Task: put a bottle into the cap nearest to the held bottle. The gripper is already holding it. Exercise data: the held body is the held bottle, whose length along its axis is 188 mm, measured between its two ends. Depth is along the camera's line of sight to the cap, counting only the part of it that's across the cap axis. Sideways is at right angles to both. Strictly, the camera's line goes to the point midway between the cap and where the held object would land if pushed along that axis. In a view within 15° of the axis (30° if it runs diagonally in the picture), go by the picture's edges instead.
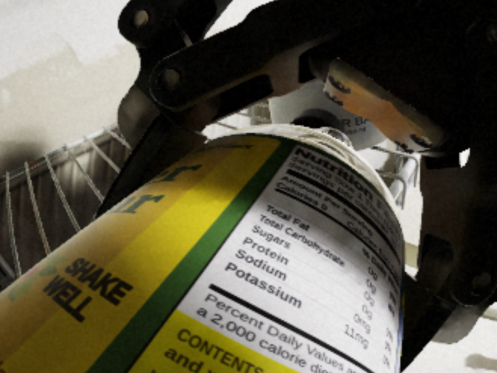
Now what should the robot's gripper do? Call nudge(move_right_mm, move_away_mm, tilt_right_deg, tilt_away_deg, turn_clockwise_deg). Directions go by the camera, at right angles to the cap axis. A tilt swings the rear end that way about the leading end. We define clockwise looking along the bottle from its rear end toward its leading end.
nudge(-8.1, 4.1, 0, 7, 0)
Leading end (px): (327, 151)
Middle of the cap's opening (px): (312, 143)
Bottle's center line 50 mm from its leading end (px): (294, 212)
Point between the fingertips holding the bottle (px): (211, 343)
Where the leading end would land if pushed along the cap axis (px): (330, 146)
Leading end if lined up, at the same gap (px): (309, 148)
